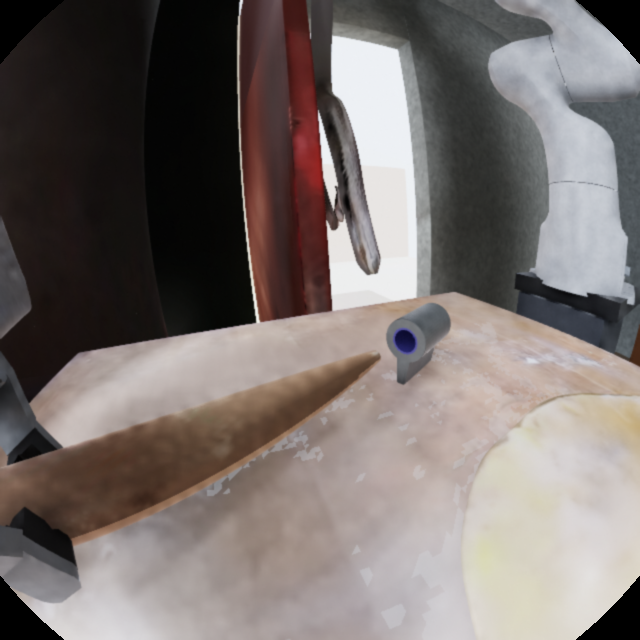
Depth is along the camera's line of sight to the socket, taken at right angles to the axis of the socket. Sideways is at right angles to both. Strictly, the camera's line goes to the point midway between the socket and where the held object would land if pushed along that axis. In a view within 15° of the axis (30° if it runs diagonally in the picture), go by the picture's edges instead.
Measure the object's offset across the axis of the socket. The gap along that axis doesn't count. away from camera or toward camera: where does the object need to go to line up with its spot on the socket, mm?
toward camera, 6 mm
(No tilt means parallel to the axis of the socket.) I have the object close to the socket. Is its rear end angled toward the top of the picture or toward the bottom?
Top
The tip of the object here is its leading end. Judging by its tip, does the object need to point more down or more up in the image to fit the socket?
up
